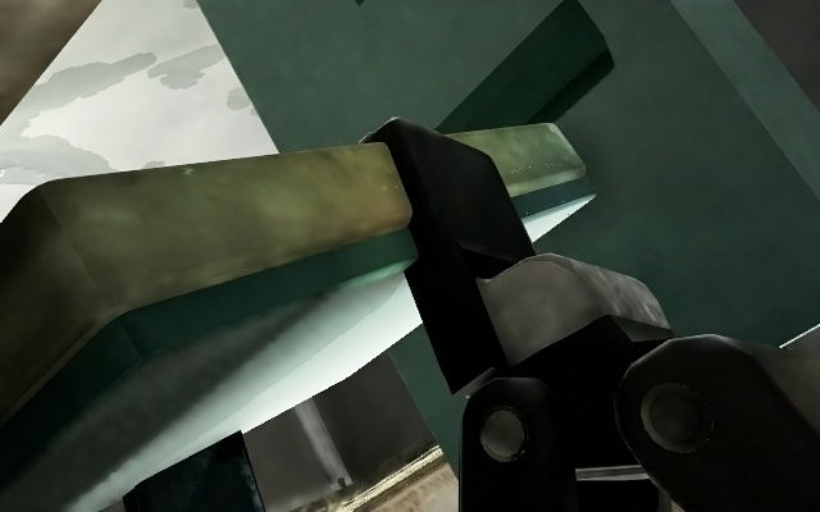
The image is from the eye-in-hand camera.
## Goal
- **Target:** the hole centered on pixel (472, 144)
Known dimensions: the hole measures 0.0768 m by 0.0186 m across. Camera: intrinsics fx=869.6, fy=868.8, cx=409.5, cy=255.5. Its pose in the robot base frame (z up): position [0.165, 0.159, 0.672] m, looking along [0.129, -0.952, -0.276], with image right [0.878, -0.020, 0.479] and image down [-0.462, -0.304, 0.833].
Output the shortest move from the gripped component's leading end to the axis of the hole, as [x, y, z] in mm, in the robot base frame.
[7.5, 7.5, -22.1]

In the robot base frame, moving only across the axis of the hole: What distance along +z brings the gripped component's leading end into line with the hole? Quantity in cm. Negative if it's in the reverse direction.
-2.2

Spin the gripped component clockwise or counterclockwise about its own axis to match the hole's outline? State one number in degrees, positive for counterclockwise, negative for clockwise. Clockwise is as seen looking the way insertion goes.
1.1

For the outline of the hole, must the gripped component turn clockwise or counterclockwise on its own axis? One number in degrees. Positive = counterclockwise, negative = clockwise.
1.1

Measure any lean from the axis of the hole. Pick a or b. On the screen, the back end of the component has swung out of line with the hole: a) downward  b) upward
a

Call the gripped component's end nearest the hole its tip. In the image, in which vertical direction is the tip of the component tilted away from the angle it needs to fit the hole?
Up

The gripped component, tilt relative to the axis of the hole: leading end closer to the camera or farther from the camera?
Farther

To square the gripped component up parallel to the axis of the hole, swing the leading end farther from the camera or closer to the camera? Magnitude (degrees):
10.2° closer

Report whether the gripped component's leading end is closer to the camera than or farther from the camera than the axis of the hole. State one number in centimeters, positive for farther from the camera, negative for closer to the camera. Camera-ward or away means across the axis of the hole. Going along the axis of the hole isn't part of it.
-0.2

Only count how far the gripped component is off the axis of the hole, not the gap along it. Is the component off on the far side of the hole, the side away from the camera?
No

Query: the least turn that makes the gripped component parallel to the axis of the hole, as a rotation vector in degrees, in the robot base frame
[-6, -6, 7]

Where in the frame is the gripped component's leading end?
(441, 260)

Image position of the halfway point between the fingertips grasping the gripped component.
(267, 251)

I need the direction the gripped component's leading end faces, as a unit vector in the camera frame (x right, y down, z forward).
[0.48, -0.17, 0.86]

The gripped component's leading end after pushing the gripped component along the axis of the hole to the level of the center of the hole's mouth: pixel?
(490, 251)

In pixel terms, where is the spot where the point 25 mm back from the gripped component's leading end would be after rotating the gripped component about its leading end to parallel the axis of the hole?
(360, 276)

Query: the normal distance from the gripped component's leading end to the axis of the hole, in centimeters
2.5
